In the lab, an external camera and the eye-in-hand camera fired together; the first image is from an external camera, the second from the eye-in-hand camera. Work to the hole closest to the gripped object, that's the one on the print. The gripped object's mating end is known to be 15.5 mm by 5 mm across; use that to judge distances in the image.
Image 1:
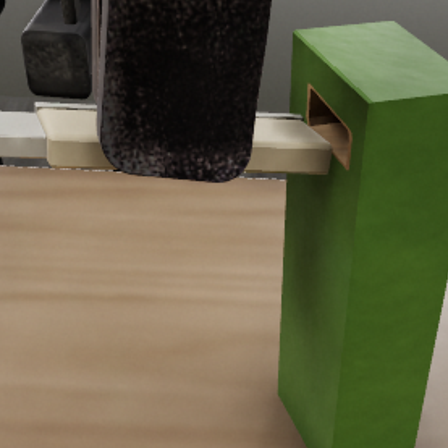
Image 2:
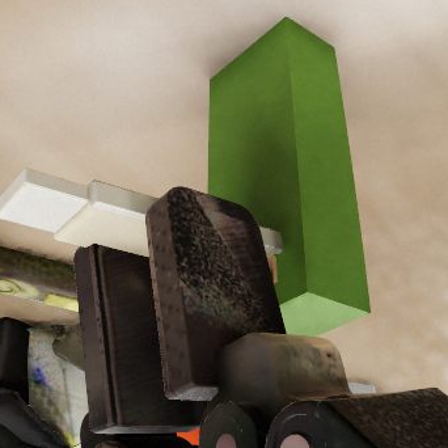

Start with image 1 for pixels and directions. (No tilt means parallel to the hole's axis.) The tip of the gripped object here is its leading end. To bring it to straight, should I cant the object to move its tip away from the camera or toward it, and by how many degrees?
Tip toward the camera, 2.9°

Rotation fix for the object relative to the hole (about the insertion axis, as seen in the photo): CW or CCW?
CW

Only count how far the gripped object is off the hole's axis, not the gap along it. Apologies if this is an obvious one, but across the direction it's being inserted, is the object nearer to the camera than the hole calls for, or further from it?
further

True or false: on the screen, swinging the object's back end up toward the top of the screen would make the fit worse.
True

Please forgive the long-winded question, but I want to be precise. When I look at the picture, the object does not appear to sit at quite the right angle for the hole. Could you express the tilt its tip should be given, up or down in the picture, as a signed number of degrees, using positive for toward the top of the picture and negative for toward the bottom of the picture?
+7.9°

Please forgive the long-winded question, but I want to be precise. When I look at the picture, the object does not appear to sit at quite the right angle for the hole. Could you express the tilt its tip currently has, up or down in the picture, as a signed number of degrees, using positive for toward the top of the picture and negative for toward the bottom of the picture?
-7.9°

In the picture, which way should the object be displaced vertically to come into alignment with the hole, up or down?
Up
